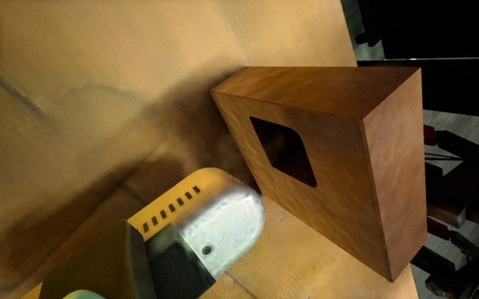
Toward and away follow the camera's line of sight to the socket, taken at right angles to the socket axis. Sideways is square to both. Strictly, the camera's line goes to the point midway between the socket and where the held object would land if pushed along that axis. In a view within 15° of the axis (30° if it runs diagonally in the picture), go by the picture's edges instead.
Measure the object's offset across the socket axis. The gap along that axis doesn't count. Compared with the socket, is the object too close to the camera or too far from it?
Too far
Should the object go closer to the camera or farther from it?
Closer
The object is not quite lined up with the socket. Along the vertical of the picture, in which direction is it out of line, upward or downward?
Downward
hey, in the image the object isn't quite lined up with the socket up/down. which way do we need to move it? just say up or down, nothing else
up
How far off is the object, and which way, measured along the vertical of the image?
1.6 mm toward the bottom
